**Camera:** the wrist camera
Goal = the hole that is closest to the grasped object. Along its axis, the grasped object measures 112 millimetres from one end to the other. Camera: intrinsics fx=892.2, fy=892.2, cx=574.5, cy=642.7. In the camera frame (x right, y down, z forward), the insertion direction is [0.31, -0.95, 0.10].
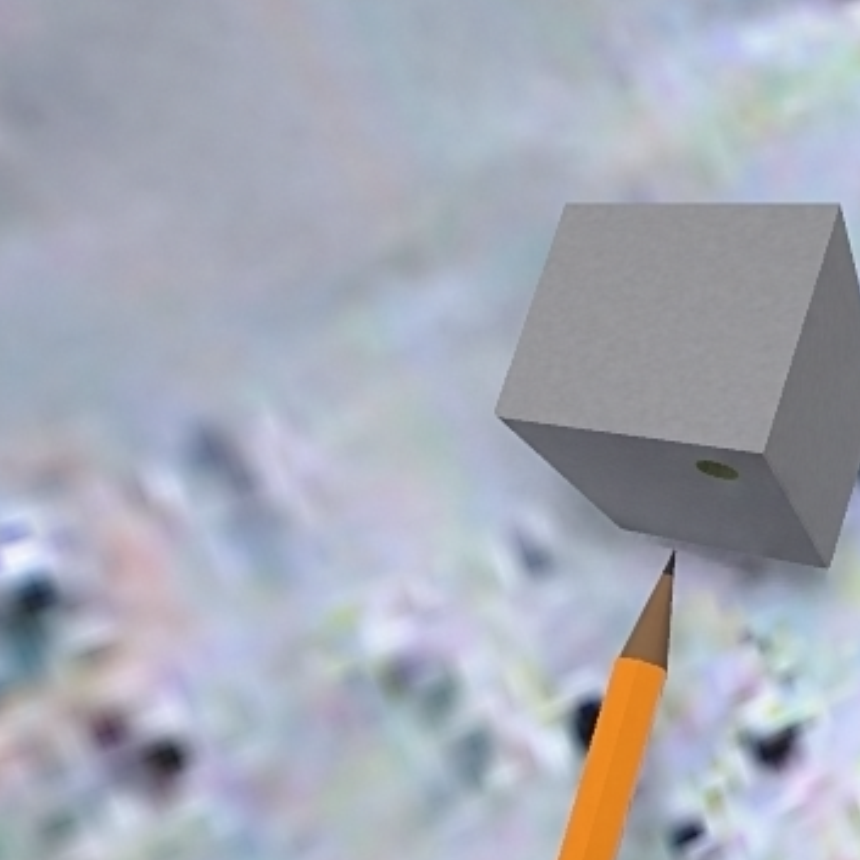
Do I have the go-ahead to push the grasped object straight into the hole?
No. Tilt the grasped object's rear end 5° farther from the camera, pivoting on its leading end. Move the grasped object 2.2 mm right and 4.8 mm closer to the camera. Then slide it straight in.
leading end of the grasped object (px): (675, 549)
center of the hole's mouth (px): (716, 470)
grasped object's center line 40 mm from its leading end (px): (594, 835)
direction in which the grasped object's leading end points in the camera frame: [0.28, -0.94, 0.19]
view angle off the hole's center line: 71°
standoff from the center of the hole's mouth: 10.7 mm
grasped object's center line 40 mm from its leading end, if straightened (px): (585, 831)
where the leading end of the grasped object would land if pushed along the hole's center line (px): (697, 476)
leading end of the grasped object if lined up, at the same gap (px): (693, 545)
